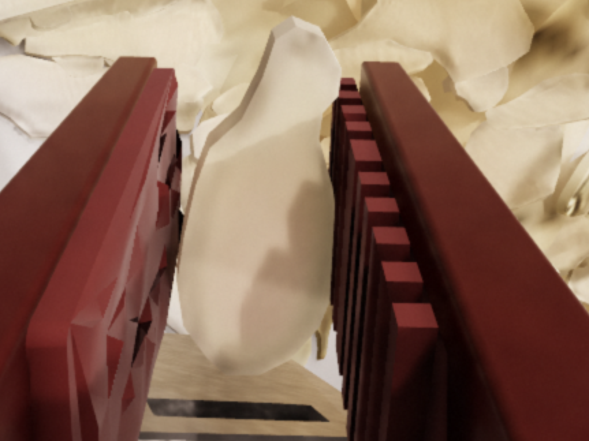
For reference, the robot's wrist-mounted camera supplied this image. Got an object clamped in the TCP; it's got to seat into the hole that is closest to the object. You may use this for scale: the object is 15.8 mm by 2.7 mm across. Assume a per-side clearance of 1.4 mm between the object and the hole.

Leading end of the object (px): (245, 367)
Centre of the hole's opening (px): (238, 409)
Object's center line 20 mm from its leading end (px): (275, 179)
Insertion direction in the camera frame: [-0.16, 0.98, -0.08]
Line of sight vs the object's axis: 57.7 degrees
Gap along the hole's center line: 4.2 mm
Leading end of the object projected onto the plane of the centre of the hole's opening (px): (238, 409)
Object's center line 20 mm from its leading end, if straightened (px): (276, 170)

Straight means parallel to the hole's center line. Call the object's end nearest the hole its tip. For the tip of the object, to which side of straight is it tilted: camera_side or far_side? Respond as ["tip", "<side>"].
["tip", "far_side"]

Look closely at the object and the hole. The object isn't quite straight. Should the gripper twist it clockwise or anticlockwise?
anticlockwise

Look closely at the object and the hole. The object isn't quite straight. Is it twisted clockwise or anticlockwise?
clockwise

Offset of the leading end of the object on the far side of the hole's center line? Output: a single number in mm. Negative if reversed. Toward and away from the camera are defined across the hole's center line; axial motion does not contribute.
0.0

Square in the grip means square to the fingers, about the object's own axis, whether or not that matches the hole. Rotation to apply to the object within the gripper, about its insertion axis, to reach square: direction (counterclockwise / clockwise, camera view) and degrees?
clockwise, 14.3°
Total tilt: 19.0 degrees
